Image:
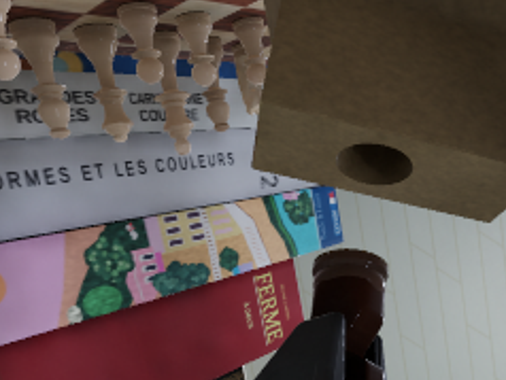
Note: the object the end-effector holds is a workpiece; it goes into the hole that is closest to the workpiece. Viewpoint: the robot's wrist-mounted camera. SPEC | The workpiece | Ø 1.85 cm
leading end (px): [350, 267]
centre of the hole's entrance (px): [373, 165]
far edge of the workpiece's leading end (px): [348, 283]
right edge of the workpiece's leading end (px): [388, 269]
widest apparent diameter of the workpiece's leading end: 76 px
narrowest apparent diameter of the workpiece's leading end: 35 px
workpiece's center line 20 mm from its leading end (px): [345, 344]
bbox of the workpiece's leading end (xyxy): [312, 248, 388, 283]
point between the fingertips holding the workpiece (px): [341, 330]
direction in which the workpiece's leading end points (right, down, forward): [0.07, -0.92, 0.40]
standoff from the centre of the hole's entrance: 28.4 mm
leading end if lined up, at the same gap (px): [359, 268]
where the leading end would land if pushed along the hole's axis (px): [365, 164]
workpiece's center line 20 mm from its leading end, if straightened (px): [339, 346]
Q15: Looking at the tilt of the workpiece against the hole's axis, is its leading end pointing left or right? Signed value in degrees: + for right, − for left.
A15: -4
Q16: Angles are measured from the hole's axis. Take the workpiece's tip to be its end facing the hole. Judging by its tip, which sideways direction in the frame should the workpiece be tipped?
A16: Right
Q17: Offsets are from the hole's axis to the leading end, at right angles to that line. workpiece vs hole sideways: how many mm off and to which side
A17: 2.2 mm, left
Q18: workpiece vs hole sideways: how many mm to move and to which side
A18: 2.2 mm, right
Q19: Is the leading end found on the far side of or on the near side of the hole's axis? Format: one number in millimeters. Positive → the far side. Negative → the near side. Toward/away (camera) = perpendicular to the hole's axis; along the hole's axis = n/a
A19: 0.1
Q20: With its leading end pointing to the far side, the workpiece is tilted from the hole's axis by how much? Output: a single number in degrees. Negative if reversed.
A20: 7
